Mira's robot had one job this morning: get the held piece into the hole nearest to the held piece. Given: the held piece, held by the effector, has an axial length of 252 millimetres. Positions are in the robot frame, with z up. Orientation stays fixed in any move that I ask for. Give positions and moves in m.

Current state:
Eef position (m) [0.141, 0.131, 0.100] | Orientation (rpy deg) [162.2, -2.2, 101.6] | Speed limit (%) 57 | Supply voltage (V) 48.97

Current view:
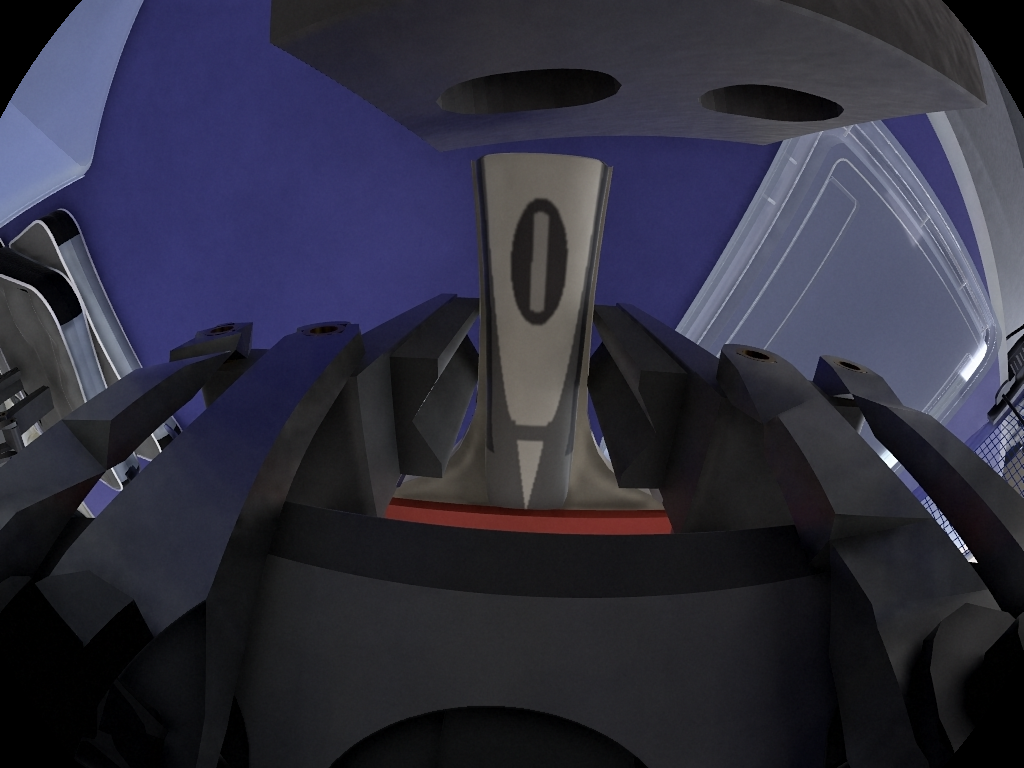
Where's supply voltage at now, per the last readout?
48.97 V
